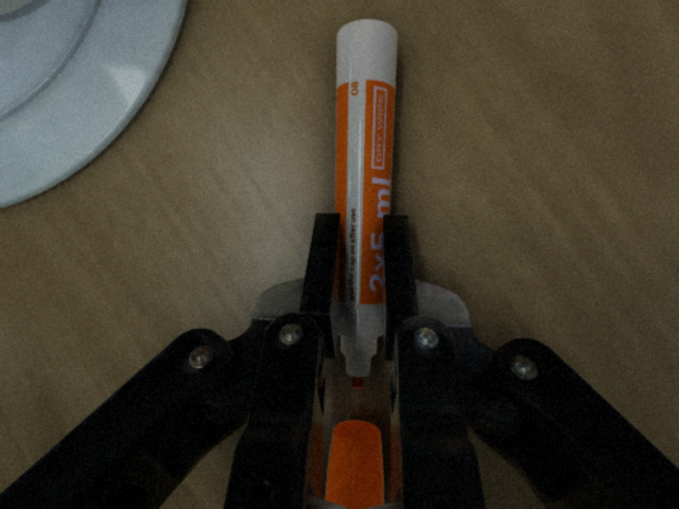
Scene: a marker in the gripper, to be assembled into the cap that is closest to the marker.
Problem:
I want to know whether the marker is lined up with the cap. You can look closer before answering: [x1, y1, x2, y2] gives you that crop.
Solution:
[250, 280, 450, 480]
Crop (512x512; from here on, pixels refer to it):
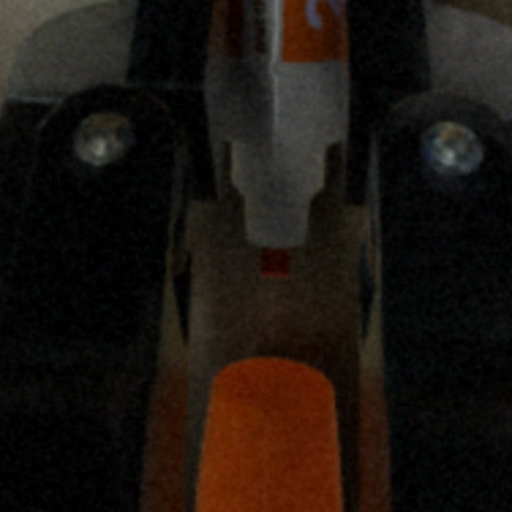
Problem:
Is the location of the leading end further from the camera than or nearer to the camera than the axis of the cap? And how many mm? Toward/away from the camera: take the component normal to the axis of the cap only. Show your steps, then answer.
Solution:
Leading end at (274, 281), cap at (273, 384)
Gap along the axis ≈ 12.1 mm
Pushed straight in, it lands at (271, 377)
Its miss has a component of 6.9 px further from the camera
Scale that way ≈ 3.8 px/mm
Offset = 6.9 / 3.8 = 1.8 mm
Answer: Further, 1.8 mm
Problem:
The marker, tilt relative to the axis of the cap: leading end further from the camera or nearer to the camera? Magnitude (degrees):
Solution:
Further, 2°
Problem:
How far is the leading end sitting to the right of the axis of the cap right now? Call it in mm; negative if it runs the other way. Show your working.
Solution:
Leading end at (274, 281), cap at (273, 384)
Gap along the axis ≈ 12.1 mm
Pushed straight in, it lands at (271, 377)
Its miss has a component of 2.1 px to the left
Scale that way ≈ 8.07 px/mm
Offset = 2.1 / 8.07 = 0.3 mm
Answer: -0.3
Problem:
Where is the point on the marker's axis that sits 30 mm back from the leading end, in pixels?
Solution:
(281, 44)
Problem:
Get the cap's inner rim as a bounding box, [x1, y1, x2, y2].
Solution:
[221, 360, 325, 410]
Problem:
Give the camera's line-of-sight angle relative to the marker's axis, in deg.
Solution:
67°
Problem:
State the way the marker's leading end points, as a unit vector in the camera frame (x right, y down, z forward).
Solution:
[-0.02, 1.00, 0.05]
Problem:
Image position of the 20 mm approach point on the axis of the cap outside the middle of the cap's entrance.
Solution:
(279, 223)
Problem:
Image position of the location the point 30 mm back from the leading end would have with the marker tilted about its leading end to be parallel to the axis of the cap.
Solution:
(284, 43)
